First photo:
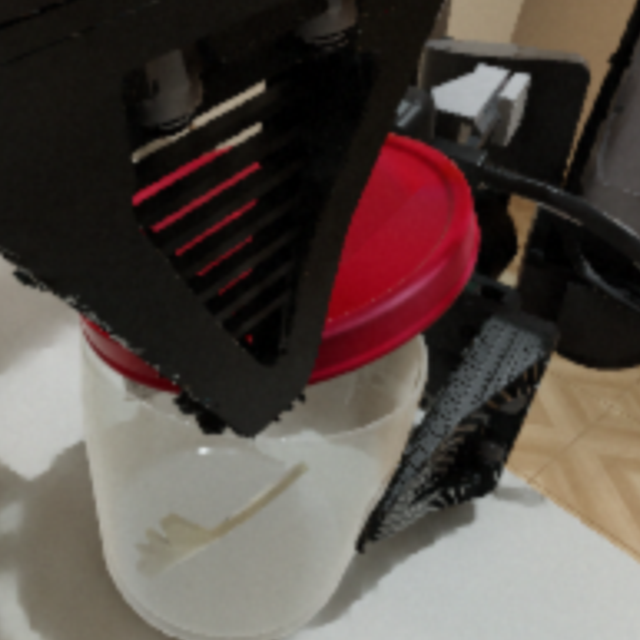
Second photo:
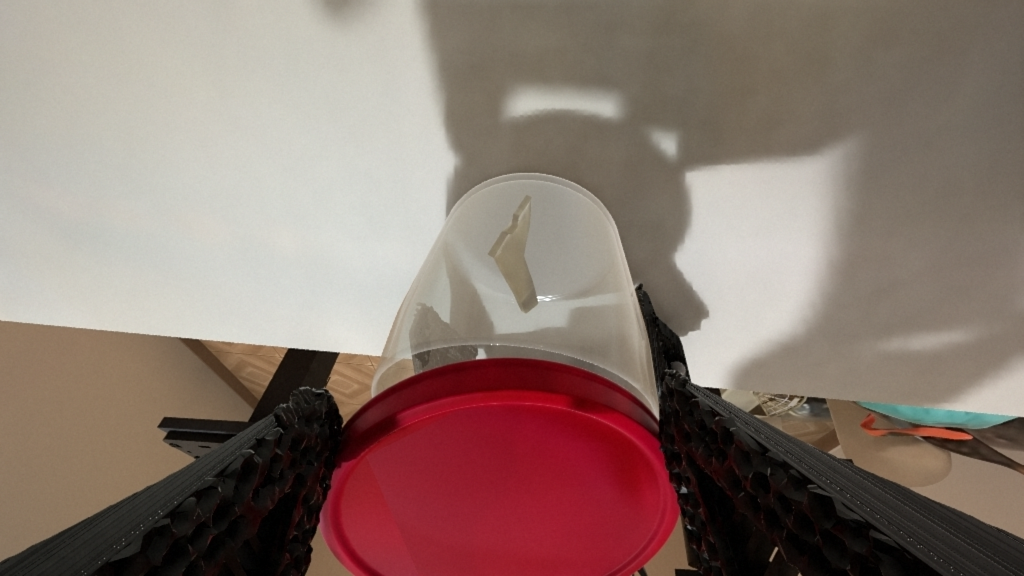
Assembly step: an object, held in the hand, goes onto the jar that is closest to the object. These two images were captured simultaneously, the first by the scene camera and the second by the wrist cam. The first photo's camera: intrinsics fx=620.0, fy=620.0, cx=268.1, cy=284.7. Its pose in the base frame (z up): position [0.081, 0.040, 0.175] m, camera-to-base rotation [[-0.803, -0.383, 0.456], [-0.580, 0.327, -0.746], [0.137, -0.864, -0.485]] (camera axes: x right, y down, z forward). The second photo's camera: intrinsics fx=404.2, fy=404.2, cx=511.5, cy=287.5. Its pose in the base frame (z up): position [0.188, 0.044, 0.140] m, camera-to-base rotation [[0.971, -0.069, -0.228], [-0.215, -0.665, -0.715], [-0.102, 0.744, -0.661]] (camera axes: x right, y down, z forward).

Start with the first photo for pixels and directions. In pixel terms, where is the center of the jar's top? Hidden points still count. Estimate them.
[258, 319]
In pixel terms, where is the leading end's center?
[271, 250]
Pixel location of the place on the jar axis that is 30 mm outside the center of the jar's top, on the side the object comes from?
[274, 217]
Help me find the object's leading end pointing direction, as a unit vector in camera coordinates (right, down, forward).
[0.22, 0.78, 0.58]
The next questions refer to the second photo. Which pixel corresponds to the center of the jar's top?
[511, 422]
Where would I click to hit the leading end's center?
[502, 492]
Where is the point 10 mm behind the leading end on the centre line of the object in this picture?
[503, 526]
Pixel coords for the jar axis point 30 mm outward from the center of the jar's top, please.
[500, 527]
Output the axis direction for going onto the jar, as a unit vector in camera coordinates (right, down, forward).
[0.10, -0.74, 0.66]
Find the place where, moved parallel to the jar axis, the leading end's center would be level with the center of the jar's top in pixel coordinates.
[510, 422]
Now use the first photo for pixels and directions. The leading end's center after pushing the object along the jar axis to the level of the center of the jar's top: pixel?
[260, 320]
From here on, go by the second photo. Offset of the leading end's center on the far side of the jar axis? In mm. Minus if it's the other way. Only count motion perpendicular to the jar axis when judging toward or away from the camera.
0.2
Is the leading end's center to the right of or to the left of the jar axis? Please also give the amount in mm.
Left, 0.4 mm
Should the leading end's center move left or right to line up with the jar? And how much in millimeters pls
Right, 0.4 mm
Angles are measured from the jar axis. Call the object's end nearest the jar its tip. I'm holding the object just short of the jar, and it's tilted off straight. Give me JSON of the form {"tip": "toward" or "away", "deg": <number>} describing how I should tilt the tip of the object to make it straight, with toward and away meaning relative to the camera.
{"tip": "toward", "deg": 20.6}
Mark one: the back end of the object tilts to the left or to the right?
right
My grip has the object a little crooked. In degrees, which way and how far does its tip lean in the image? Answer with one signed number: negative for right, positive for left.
7.3°
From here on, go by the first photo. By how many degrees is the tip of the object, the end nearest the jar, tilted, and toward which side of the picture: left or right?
20.0° to the right
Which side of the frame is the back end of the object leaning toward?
Left
